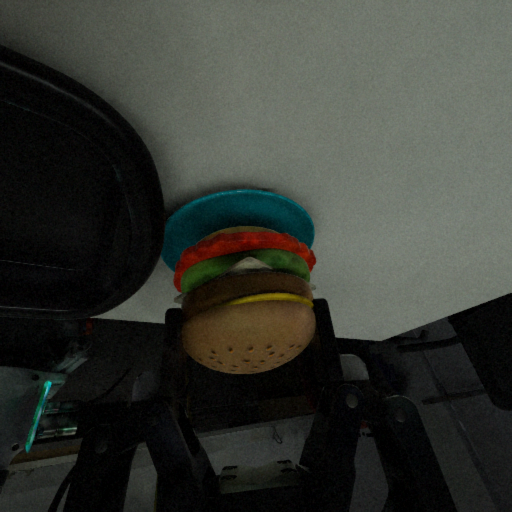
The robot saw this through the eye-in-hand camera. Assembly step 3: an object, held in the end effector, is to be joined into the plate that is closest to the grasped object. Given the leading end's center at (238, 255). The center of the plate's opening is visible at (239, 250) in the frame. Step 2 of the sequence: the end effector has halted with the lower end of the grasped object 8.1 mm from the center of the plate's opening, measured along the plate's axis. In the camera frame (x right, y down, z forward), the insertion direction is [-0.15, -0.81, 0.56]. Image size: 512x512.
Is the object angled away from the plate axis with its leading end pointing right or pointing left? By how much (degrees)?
Right, 1°
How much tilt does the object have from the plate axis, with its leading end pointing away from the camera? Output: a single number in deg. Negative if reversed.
-5
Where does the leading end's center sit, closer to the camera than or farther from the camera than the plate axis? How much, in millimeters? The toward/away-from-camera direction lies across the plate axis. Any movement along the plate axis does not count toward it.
Closer, 6 mm
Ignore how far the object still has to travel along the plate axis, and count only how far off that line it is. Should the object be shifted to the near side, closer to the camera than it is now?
No
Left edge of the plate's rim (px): (165, 260)
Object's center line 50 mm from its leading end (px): (248, 338)
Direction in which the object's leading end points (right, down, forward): [-0.13, -0.86, 0.50]
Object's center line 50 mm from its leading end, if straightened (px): (249, 335)
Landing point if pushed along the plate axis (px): (237, 244)
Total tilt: 5°
